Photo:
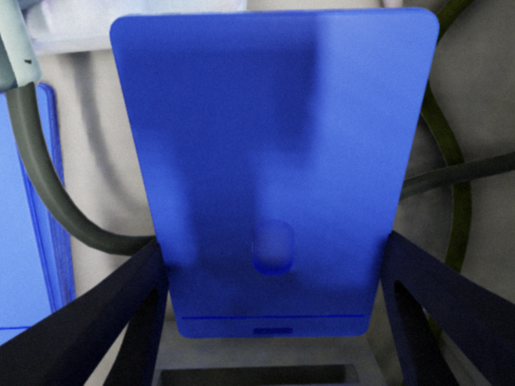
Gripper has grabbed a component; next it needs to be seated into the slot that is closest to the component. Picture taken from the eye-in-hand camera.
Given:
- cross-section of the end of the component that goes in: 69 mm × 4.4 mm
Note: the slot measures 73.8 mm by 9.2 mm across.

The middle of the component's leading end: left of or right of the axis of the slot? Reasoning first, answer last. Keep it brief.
Leading end at (272, 333), slot at (254, 376)
Gap along the axis ≈ 19.8 mm
Pushed straight in, it lands at (272, 376)
Its miss has a component of 18.7 px right
Scale that way ≈ 2.58 px/mm
Offset = 18.7 / 2.58 = 7.2 mm
Answer: Right

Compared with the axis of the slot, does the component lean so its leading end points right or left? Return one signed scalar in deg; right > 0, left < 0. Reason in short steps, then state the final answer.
Leading end at (272, 333)
50 mm back along its center line: (272, 231)
If it were straight, that would be at (272, 205)
The difference has a component of 1.2 px left
At about 3.15 px/mm, that's 1.2 / 3.15 = 0.4 mm
Its rear end leans asin(0.4 / 50) = 0° that way
Answer: 0

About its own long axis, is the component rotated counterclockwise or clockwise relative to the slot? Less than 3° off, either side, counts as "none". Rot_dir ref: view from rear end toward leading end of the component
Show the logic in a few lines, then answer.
Across its leading end, its midline runs from (186, 334) to (359, 331)
Matched to the slot, that would run from (185, 336) to (358, 329)
So it's rolled about 2° clockwise
Answer: none

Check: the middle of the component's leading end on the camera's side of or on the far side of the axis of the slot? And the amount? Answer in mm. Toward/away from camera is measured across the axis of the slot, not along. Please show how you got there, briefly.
Leading end at (272, 333), slot at (254, 376)
Gap along the axis ≈ 19.8 mm
Pushed straight in, it lands at (272, 376)
Its miss has a component of 0.7 px towards the camera
Scale that way ≈ 1.99 px/mm
Offset = 0.7 / 1.99 = 0.4 mm
Answer: Camera's side, 0.4 mm

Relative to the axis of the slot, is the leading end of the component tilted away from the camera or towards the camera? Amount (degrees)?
Away, 19°

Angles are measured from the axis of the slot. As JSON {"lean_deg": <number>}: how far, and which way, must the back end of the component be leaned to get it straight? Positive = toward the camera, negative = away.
{"lean_deg": -19}
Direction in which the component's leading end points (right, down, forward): [0.02, 0.83, 0.56]
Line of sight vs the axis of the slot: 47°
